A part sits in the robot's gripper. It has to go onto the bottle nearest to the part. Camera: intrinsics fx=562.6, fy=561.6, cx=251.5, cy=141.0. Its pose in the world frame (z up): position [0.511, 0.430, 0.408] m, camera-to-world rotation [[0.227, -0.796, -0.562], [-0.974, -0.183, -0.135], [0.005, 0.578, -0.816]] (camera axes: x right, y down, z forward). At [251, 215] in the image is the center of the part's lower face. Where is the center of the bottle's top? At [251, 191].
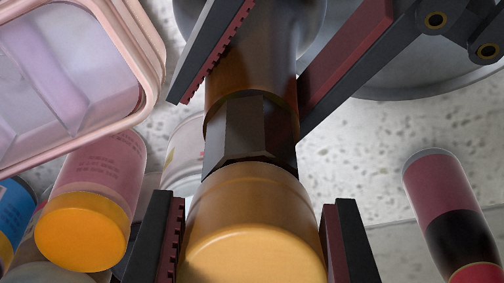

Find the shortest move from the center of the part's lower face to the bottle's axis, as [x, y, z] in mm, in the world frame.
[2.5, 0.4, 0.0]
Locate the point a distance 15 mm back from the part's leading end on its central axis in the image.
[251, 248]
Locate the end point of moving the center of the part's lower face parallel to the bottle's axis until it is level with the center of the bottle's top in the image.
[251, 198]
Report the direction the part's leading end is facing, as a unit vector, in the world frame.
[-0.20, -0.05, -0.98]
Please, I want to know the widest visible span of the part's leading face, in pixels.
123
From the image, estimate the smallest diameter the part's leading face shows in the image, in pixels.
106
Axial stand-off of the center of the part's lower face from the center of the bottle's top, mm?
7 mm
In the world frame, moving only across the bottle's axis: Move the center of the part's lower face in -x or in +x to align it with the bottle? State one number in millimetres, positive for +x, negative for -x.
3
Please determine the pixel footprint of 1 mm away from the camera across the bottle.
2.8
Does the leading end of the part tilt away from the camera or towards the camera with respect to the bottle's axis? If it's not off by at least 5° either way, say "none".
Away
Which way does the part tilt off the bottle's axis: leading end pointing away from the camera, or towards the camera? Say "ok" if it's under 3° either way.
Away
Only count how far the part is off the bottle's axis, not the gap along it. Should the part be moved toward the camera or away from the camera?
toward the camera
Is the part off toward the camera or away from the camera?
away from the camera
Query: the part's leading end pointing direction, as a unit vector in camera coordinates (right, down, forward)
[0.00, -0.40, 0.92]
